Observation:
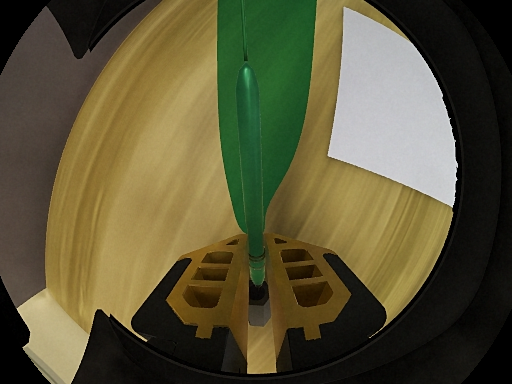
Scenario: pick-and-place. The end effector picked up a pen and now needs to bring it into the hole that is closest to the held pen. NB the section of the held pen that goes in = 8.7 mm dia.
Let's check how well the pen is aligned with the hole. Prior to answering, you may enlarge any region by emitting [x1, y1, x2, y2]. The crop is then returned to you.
[210, 230, 310, 330]
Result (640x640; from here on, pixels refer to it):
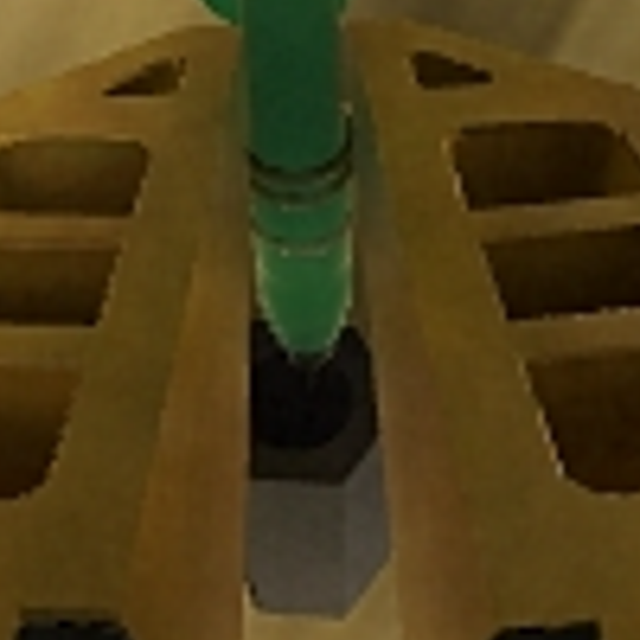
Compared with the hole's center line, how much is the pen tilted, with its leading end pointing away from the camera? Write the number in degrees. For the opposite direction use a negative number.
+0.6
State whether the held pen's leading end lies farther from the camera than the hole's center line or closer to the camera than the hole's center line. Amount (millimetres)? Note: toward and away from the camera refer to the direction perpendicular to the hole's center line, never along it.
Farther, 3.4 mm
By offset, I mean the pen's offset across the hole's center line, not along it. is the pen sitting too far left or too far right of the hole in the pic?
too far right
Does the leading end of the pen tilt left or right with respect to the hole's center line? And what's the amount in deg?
Right, 0.1°
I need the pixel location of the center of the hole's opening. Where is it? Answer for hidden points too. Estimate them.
(295, 399)
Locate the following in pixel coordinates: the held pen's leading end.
(310, 365)
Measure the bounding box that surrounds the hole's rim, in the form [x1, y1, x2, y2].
[236, 350, 353, 451]
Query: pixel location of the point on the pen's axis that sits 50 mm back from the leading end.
(291, 57)
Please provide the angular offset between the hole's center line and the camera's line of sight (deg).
26.6°
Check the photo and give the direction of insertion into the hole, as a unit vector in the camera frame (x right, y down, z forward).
[0.04, 0.83, 0.56]
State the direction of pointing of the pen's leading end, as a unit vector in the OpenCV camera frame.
[0.04, 0.83, 0.56]
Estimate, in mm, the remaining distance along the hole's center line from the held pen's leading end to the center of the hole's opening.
1.3 mm
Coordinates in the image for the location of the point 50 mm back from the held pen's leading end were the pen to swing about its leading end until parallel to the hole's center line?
(292, 53)
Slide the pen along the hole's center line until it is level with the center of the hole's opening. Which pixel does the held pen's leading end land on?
(310, 371)
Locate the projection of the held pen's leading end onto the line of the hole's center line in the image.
(294, 394)
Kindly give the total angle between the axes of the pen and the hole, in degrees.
0.6°
